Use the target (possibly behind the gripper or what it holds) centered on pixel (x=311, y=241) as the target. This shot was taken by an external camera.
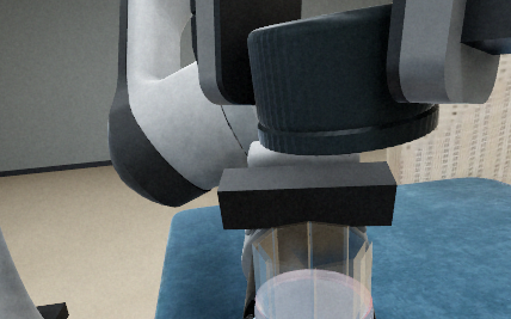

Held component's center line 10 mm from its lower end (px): (340, 71)
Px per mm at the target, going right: 4.6
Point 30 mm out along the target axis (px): (307, 98)
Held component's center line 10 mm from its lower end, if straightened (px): (343, 71)
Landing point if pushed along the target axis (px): (343, 250)
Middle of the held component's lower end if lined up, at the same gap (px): (307, 128)
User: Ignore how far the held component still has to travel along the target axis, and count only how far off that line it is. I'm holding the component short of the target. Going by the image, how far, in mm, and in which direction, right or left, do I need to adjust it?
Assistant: 7 mm, left
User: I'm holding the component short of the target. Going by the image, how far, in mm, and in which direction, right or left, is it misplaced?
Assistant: 7 mm, right
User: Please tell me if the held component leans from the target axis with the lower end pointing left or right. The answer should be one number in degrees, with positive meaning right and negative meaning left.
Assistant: 3
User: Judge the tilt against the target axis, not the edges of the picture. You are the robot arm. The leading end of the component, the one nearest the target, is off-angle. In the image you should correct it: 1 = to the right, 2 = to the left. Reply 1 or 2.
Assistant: 2
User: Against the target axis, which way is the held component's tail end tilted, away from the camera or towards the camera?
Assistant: Towards
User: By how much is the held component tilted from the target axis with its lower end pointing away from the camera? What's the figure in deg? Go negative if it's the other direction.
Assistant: 6
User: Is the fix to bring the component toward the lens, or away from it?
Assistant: Away from the lens, 4 mm.
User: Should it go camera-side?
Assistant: No.
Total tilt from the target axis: 7°
